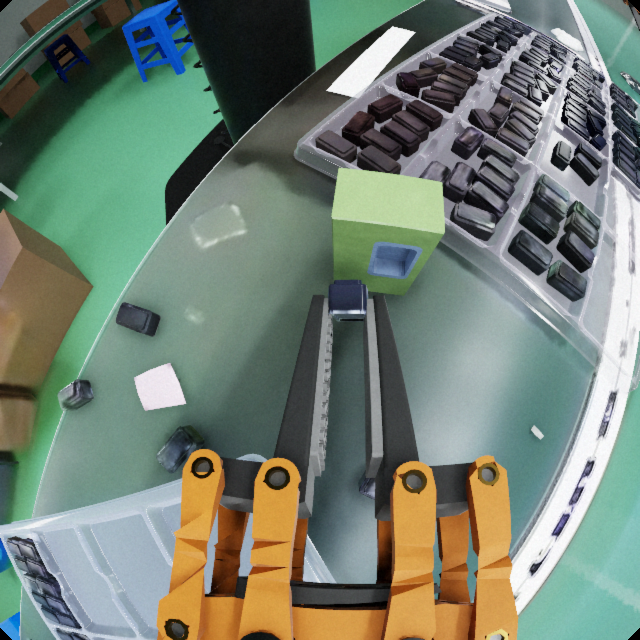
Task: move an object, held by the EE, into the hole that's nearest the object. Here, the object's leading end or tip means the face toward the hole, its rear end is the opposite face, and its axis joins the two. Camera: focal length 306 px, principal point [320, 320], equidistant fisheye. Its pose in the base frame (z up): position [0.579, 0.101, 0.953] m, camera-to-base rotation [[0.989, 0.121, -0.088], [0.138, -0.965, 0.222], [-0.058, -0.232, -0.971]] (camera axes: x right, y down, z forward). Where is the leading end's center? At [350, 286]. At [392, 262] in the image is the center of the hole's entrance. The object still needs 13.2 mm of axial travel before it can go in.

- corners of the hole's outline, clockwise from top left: [378, 244], [418, 250], [403, 277], [370, 272]
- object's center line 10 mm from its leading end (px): [350, 310]
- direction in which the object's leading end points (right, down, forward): [0.02, -0.99, 0.11]
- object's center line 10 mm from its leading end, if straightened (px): [347, 309]
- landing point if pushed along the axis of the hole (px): [353, 257]
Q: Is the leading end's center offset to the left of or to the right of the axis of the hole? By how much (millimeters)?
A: 17 mm left
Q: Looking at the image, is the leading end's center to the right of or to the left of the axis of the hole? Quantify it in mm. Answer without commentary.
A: 17 mm left
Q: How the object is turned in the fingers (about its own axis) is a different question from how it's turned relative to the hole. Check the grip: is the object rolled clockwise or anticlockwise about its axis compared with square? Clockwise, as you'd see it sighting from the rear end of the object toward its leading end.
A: anticlockwise
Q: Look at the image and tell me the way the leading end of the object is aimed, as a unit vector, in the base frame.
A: [-0.11, 0.99, 0.12]
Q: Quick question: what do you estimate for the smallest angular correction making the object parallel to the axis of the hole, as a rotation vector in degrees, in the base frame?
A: [-7, 0, -6]
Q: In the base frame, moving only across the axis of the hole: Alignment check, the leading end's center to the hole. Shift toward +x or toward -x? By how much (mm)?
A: 17 mm +x
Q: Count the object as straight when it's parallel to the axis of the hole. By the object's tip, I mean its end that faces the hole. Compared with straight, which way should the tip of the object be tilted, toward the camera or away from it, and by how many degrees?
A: Away from the camera, 7.3°
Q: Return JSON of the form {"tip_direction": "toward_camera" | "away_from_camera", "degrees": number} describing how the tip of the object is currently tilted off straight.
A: {"tip_direction": "toward_camera", "degrees": 7.3}
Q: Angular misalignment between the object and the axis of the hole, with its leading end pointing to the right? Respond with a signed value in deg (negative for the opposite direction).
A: -5.7
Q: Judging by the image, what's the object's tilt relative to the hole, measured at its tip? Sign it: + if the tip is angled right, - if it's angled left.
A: -5.7°
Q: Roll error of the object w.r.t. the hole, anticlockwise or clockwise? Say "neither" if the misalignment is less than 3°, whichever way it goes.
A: anticlockwise
